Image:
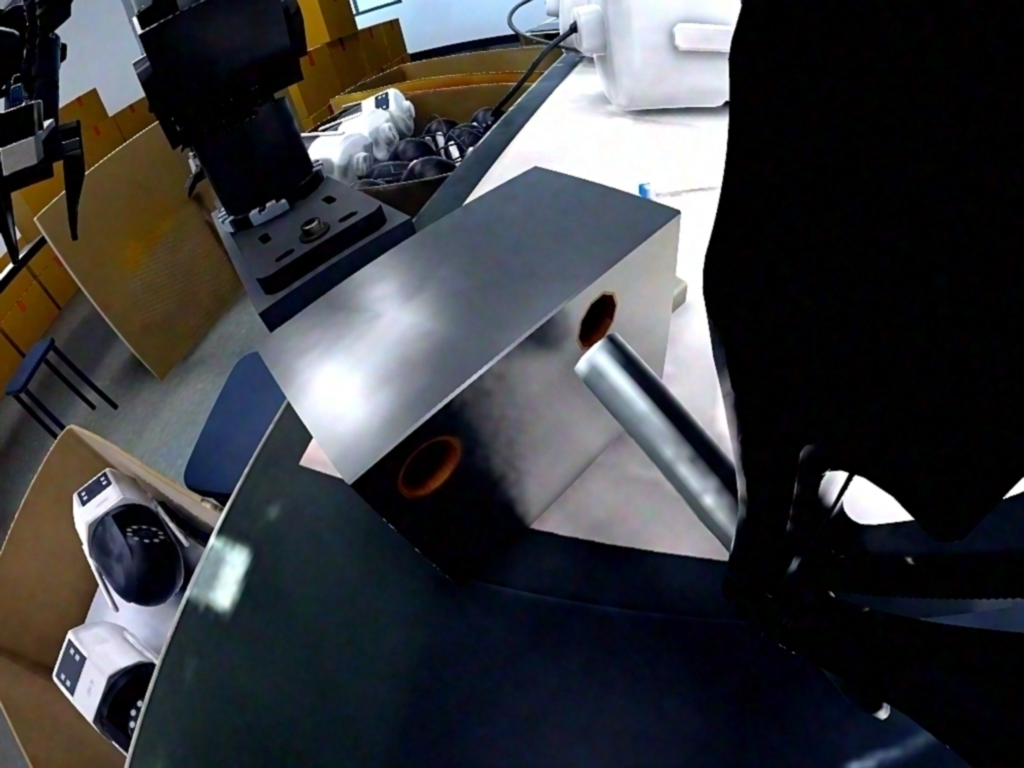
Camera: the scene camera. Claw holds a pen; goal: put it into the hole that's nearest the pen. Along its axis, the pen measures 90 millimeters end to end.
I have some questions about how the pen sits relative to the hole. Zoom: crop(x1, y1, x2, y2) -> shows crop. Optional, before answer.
crop(420, 250, 760, 590)
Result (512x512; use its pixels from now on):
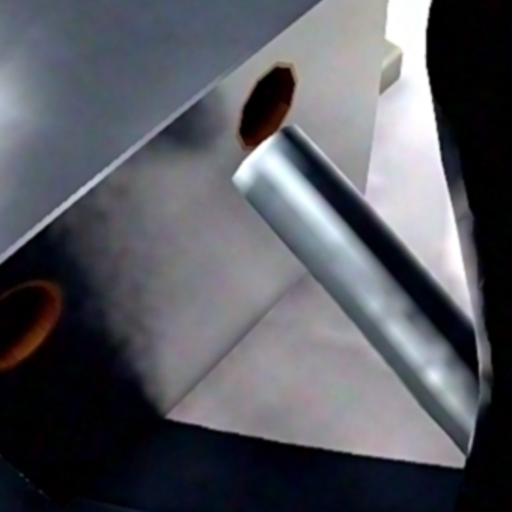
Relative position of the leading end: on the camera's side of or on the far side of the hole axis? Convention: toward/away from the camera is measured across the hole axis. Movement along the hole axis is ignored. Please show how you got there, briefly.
Leading end at (264, 155), hole at (268, 107)
Gap along the axis ≈ 5.3 mm
Pushed straight in, it lands at (228, 133)
Its miss has a component of 22.4 px towards the camera
Scale that way ≈ 4.1 px/mm
Offset = 22.4 / 4.1 = 5.5 mm
=> camera's side
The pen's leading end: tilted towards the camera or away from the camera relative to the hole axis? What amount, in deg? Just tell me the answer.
11 degrees towards
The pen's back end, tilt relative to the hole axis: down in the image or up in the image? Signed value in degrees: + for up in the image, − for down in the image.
-17
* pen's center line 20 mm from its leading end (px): (387, 293)
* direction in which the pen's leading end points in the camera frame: [-0.61, -0.73, 0.30]
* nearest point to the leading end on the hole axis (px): (303, 126)
